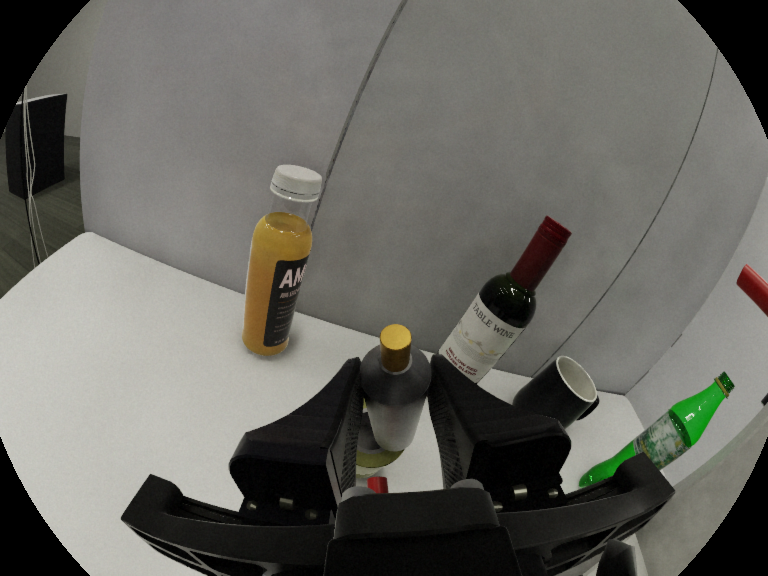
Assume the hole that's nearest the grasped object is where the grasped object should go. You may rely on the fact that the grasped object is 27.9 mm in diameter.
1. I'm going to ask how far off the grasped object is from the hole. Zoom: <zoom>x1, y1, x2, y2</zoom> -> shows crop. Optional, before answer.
<zoom>300, 330, 480, 510</zoom>
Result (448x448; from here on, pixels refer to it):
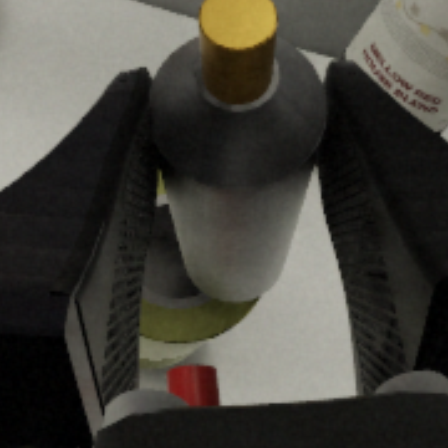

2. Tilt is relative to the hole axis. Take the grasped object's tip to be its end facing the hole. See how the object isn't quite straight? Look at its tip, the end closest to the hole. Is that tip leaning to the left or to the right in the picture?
Right

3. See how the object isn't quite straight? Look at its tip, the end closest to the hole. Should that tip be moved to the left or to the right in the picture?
Left

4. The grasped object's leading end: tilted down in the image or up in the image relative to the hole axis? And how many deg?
0°
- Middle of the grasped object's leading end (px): [234, 255]

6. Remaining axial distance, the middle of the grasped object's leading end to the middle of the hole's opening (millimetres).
Unclear at this size: about 1 to 22 mm. A closer look would help.
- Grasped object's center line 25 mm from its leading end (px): [235, 232]
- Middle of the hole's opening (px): [176, 250]
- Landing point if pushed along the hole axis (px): [230, 259]
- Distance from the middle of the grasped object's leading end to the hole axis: 15.6 mm
